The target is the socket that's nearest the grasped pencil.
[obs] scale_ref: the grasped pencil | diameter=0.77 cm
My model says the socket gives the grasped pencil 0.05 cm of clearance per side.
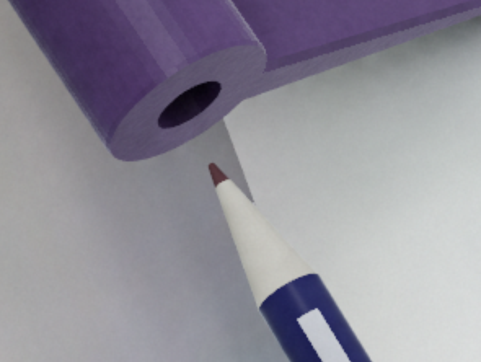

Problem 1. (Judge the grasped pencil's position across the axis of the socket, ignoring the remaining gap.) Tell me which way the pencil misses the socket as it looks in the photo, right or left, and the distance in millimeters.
Left, 1.8 millimeters
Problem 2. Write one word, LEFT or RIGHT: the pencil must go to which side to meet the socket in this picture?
RIGHT
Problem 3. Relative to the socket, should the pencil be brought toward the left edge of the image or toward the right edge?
It should be brought toward the right edge.
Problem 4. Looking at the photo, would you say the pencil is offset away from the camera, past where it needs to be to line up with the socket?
No
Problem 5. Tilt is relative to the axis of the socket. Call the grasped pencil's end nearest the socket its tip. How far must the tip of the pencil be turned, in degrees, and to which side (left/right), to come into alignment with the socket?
3 degrees, left
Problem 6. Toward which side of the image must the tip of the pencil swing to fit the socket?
Left
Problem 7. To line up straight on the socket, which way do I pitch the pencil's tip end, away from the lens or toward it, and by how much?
Toward the lens, 4°
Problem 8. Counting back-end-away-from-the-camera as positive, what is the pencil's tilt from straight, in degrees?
-4 degrees
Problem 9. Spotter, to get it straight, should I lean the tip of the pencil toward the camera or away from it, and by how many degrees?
Toward the camera, 4°
